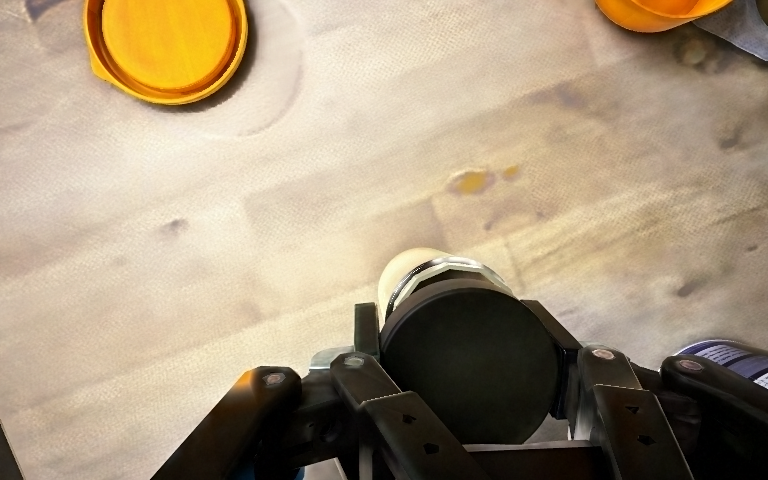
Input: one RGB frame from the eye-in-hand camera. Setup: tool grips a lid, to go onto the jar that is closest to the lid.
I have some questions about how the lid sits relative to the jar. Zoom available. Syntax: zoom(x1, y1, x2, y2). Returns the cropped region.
zoom(280, 100, 630, 450)
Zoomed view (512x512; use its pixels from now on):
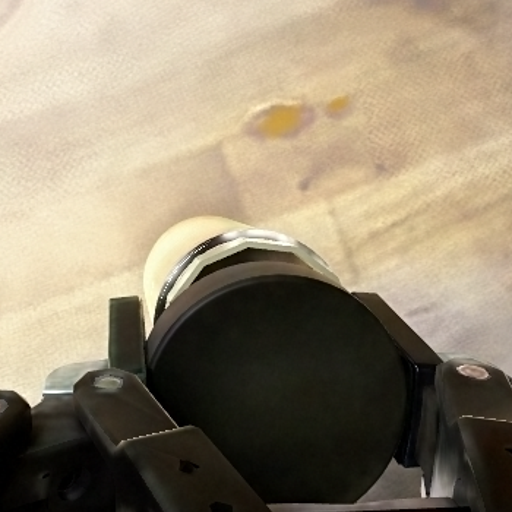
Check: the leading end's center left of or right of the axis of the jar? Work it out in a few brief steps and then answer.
Leading end at x=262, y=382, jar at x=260, y=337
Gap along the axis ≈ 18.3 mm
Pushed straight on, it lands at x=246, y=359
Its miss has a component of 13.6 px left
Scale that way ≈ 4.39 px/mm
Offset = 13.6 / 4.39 = 3.1 mm
So: Left
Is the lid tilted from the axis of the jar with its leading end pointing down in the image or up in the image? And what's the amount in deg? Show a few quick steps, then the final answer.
Leading end at x=262, y=382
10 mm back along its center line: x=273, y=402
If it were straight, that would be at x=272, y=397
The difference has a component of 4.7 px down in the image
At about 5.29 px/mm, that's 4.7 / 5.29 = 0.9 mm
Its back end leans asin(0.9 / 10) = 5° that way, so its leading end points up in the image
So: Up, 5°
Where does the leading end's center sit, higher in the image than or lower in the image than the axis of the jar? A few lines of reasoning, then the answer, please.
Leading end at x=262, y=382, jar at x=260, y=337
Gap along the axis ≈ 18.3 mm
Pushed straight on, it lands at x=246, y=359
Its miss has a component of 21.4 px down in the image
Scale that way ≈ 4.38 px/mm
Offset = 21.4 / 4.38 = 4.9 mm
So: Lower
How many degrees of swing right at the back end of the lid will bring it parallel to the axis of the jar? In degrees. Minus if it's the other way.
-1
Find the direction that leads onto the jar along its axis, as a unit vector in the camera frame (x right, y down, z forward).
[-0.04, -0.04, 1.00]
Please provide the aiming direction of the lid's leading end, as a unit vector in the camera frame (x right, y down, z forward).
[-0.05, -0.13, 0.99]
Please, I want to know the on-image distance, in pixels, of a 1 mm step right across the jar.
4.4
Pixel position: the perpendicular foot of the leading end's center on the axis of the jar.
x=277, y=358
